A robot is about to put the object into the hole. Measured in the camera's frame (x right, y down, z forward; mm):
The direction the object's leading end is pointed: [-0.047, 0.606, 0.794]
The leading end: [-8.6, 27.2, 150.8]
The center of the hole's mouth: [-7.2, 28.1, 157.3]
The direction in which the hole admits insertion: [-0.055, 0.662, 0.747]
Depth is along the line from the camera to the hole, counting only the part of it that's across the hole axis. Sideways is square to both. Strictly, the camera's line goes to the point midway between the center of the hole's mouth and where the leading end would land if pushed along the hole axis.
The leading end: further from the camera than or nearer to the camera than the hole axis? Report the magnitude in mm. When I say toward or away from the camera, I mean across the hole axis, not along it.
3.7 mm nearer
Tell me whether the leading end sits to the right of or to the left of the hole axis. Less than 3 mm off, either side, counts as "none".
none
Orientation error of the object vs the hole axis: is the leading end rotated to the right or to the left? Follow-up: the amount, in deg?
1° right
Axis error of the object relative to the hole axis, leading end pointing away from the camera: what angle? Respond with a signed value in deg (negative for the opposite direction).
4
